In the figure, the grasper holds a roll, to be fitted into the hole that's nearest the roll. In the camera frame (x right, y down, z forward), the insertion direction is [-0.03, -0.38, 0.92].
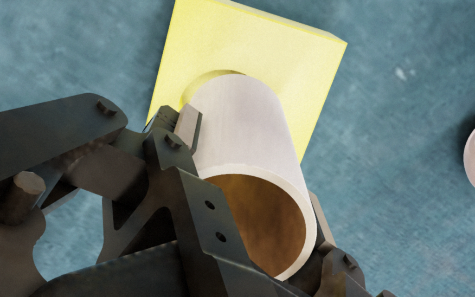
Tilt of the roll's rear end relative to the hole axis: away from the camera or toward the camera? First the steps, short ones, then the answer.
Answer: Leading end at (235, 119)
50 mm back along its center line: (235, 164)
If it were straight, that would be at (239, 160)
The difference has a component of 3.9 px away from the camera
At about 2.37 px/mm, that's 3.9 / 2.37 = 1.6 mm
Its rear end leans asin(1.6 / 50) = 2° that way, so its leading end points toward the camera
Answer: Away
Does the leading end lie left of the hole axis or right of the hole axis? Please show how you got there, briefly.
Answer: Leading end at (235, 119), hole at (225, 113)
Gap along the axis ≈ 29.9 mm
Pushed straight in, it lands at (234, 102)
Its miss has a component of 10.0 px right
Scale that way ≈ 1.79 px/mm
Offset = 10.0 / 1.79 = 5.6 mm
Answer: Right
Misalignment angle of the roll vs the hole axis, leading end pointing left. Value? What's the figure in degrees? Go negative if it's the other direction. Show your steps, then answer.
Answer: Leading end at (235, 119)
50 mm back along its center line: (235, 164)
If it were straight, that would be at (239, 160)
The difference has a component of 3.7 px left
At about 2.59 px/mm, that's 3.7 / 2.59 = 1.4 mm
Its rear end leans asin(1.4 / 50) = 2° that way, so its leading end points right
Answer: -2
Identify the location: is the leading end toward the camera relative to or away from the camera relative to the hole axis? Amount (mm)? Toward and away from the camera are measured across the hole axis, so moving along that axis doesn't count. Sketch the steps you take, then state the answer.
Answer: Leading end at (235, 119), hole at (225, 113)
Gap along the axis ≈ 29.9 mm
Pushed straight in, it lands at (234, 102)
Its miss has a component of 11.3 px toward the camera
Scale that way ≈ 1.72 px/mm
Offset = 11.3 / 1.72 = 6.6 mm
Answer: Toward, 6.6 mm
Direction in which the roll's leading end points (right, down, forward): [0.00, -0.41, 0.91]
